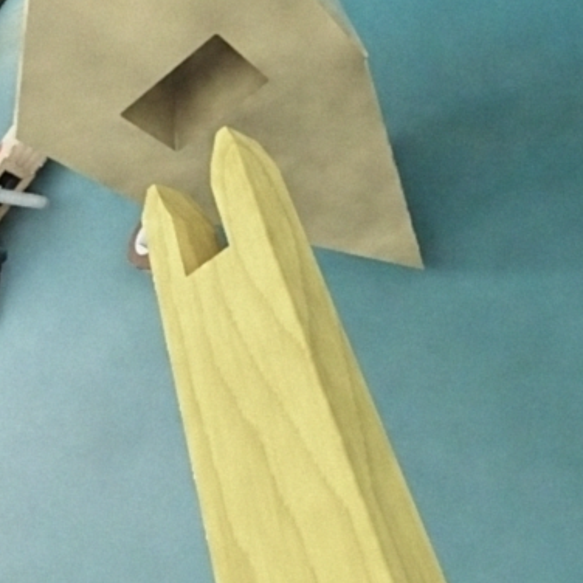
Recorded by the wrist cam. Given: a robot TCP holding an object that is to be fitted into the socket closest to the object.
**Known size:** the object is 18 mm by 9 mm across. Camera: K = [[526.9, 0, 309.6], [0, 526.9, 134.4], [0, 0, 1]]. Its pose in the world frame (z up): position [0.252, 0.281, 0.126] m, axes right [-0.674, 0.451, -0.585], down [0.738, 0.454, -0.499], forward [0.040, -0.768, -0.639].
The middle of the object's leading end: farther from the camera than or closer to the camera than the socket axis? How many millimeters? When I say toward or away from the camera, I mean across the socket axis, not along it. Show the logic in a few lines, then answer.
Leading end at [201, 164], socket at [195, 97]
Gap along the axis ≈ 15.7 mm
Pushed straight in, it lands at [194, 97]
Its miss has a component of 0.1 px farther from the camera
Scale that way ≈ 4.84 px/mm
Offset = 0.1 / 4.84 = 0.0 mm
=> 0.0 mm
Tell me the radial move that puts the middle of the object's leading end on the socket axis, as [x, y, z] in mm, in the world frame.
[-0.1, 0.0, -0.1]
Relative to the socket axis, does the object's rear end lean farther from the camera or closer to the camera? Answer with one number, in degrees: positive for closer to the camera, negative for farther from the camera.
-9
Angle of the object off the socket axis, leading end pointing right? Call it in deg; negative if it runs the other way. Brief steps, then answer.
Leading end at [201, 164]
30 mm back along its center line: [265, 375]
If it were straight, that would be at [222, 370]
The difference has a component of 43.4 px right
At about 9.56 px/mm, that's 43.4 / 9.56 = 4.5 mm
Its rear end leans asin(4.5 / 30) = 9° that way, so its leading end points left
=> -9
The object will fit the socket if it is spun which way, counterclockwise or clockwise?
clockwise
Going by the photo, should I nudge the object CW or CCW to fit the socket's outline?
Nudge it 2° CW.
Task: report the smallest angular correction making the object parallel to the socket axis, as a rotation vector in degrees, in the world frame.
[12, -4, -1]
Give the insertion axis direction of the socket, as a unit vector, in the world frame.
[-0.31, -0.95, 0.00]
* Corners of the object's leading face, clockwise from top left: [143, 189], [225, 122], [259, 139], [181, 201]
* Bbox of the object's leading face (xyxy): [143, 122, 259, 201]
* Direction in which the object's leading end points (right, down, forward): [-0.35, -0.75, 0.56]
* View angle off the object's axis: 55°
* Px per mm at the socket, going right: 6.2
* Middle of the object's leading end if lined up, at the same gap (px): [202, 164]
